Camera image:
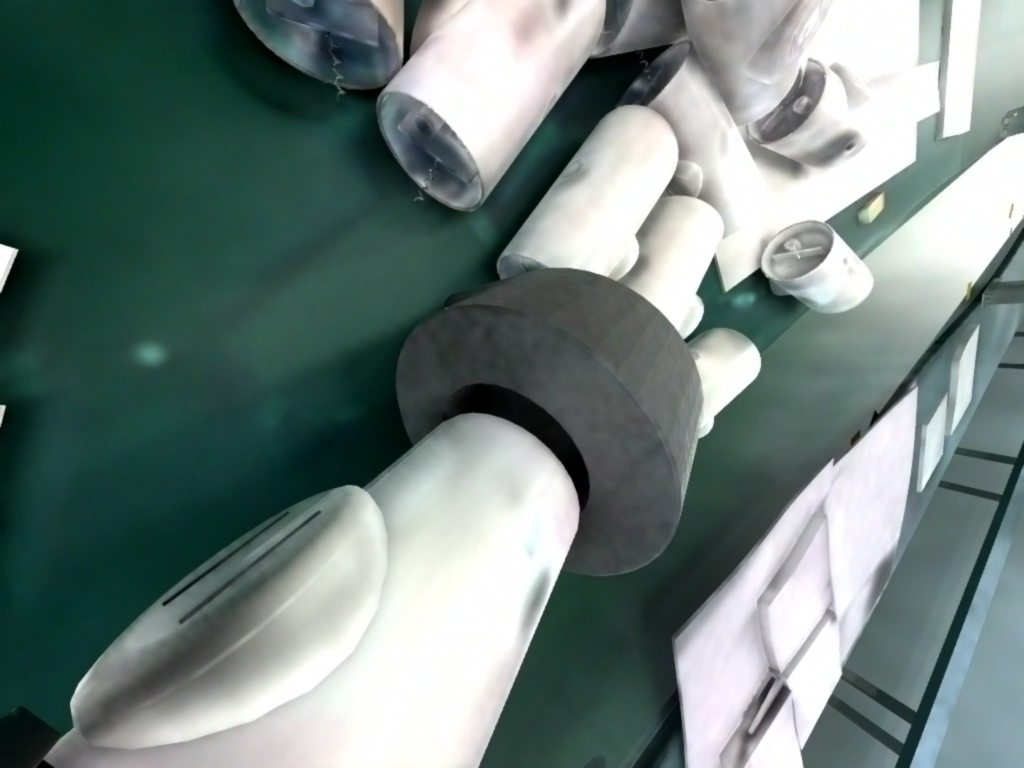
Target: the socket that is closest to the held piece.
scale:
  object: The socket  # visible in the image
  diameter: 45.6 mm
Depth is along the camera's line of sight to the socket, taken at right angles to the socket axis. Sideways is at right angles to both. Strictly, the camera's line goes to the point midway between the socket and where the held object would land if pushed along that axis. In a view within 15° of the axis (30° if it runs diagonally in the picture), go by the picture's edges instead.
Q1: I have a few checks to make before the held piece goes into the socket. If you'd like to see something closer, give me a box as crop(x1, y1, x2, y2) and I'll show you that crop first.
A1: crop(130, 228, 670, 768)
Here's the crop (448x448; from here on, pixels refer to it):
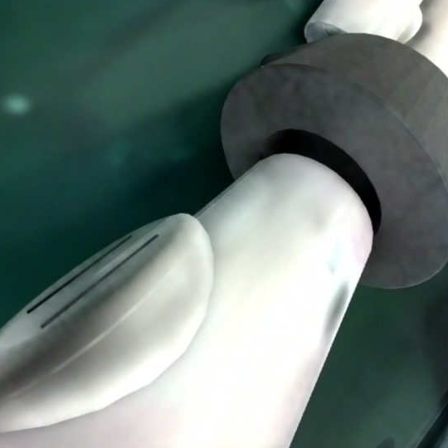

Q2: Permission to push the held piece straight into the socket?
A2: No. Tilt the held piece's back end 5.0° away from the camera, pivoting on its leading end. Move the held piece 3 mm left and 5 mm towards the camera. Then slide it straight in.
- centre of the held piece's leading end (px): (309, 209)
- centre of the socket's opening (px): (313, 191)
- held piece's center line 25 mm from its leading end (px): (261, 272)
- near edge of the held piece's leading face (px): (341, 172)
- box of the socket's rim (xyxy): [259, 128, 381, 246]
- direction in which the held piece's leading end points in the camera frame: [0.47, -0.43, 0.77]
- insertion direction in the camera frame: [0.53, -0.46, 0.71]
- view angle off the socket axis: 54.2°
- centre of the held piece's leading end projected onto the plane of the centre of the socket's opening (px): (313, 204)
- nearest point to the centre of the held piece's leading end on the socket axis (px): (308, 197)
